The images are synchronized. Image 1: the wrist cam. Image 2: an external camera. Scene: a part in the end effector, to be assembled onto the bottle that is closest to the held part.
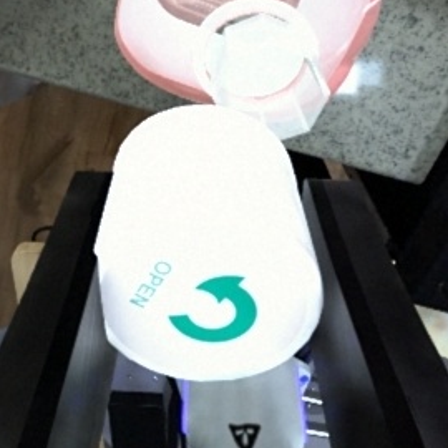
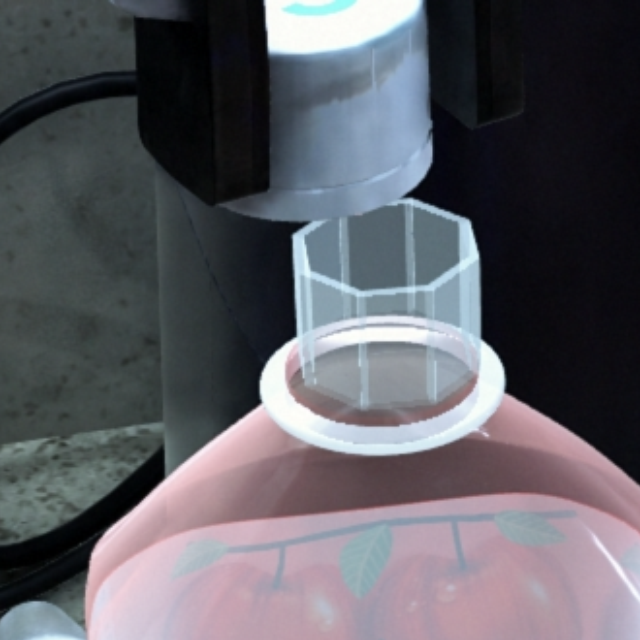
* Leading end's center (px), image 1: (202, 181)
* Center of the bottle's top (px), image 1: (270, 93)
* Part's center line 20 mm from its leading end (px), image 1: (200, 283)
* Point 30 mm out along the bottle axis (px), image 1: (298, 189)
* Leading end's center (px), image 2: (308, 160)
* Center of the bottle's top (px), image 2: (386, 246)
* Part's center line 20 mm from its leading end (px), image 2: (303, 17)
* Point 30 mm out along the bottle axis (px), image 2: (380, 42)
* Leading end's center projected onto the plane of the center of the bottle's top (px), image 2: (314, 299)
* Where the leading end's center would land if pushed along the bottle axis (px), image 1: (204, 119)

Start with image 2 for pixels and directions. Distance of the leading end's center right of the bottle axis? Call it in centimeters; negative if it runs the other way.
-0.95

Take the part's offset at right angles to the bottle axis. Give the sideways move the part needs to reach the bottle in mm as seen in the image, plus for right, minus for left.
+9.5 mm

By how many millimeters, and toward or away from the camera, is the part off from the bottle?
12.3 mm toward the camera.

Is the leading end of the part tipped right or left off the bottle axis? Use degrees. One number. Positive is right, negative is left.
-0.4

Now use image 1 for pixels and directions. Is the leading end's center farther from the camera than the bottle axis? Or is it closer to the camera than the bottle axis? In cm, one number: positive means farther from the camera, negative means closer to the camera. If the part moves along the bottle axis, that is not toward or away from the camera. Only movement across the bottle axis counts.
0.47
